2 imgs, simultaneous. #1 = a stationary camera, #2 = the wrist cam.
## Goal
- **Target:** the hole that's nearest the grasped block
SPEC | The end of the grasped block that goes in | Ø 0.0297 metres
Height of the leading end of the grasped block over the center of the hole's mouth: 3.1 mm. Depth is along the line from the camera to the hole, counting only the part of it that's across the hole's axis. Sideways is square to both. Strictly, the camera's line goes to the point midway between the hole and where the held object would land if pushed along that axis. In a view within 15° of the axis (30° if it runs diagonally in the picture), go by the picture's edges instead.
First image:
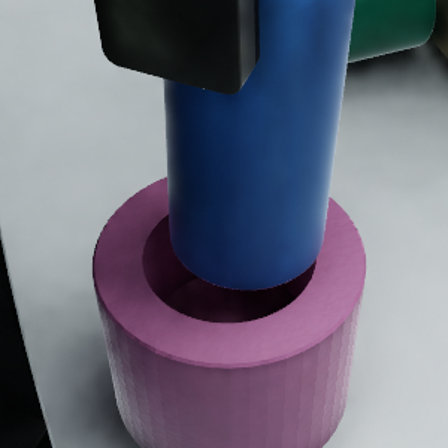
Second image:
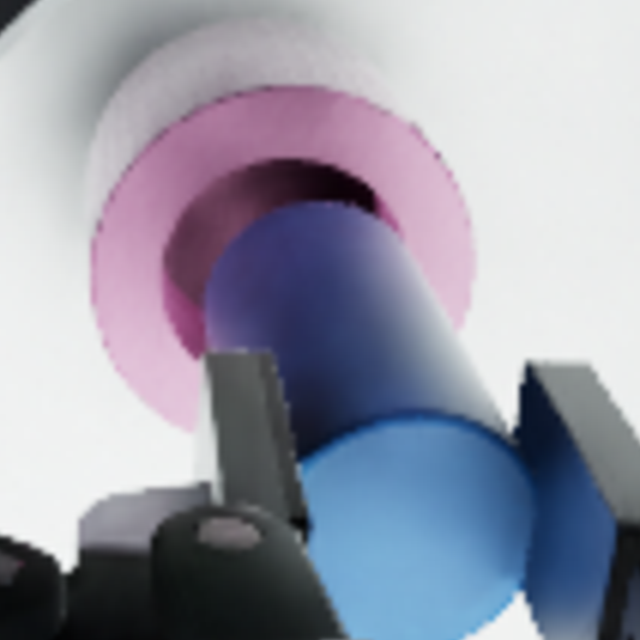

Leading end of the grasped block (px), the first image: [246, 234]
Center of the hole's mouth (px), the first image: [229, 254]
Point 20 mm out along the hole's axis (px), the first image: [227, 177]
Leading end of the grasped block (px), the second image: [312, 303]
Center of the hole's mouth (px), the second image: [285, 278]
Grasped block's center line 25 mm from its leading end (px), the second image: [343, 386]
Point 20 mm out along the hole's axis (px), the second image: [305, 337]
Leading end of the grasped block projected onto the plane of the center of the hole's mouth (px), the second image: [309, 294]
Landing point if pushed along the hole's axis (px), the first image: [246, 246]

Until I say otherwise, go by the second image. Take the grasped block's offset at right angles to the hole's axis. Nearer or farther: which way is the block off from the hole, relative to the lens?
Farther

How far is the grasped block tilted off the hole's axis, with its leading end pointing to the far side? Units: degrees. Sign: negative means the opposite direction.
-1

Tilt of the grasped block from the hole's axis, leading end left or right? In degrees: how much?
0°

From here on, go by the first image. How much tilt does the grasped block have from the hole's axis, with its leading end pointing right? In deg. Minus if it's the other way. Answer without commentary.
-1
